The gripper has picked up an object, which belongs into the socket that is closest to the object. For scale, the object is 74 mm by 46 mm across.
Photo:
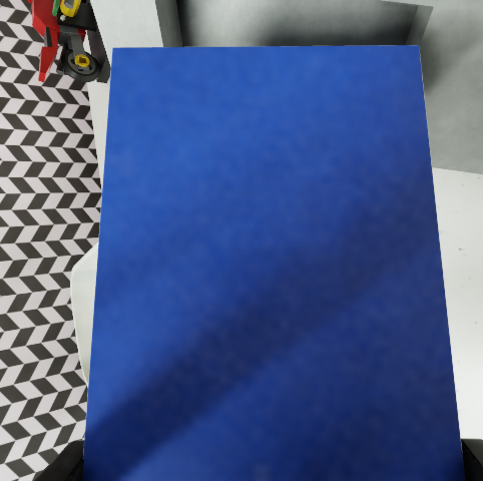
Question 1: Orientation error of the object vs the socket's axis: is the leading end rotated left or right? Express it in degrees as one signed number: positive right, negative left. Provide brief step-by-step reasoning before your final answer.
Leading end at (264, 97)
50 mm back along its center line: (267, 266)
If it were straight, that would be at (231, 241)
The difference has a component of 42.3 px right
At about 4.0 px/mm, that's 42.3 / 4.0 = 10.6 mm
Its back end leans asin(10.6 / 50) = 12° that way, so its leading end points left
Answer: -12
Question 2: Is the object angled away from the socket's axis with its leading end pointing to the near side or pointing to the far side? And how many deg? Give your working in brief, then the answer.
If it were straight, the object would be seen about 41° from end-on
It's seen about 59° from end-on
Its back end leans 59 - 41 = 18° to the far side, so its leading end points to the near side
Answer: Near side, 18°
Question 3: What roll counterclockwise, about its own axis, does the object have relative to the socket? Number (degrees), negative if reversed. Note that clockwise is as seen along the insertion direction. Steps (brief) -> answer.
Across its leading end, its midline runs from (138, 98) to (391, 96)
Matched to the socket, that would run from (138, 98) to (391, 96)
So it's rolled about 0°
Answer: 0
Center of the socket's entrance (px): (282, 67)
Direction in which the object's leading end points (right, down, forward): [-0.01, -0.98, 0.22]
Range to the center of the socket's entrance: 14.4 cm
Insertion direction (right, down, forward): [0.16, -0.84, 0.52]
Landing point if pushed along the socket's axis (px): (272, 65)
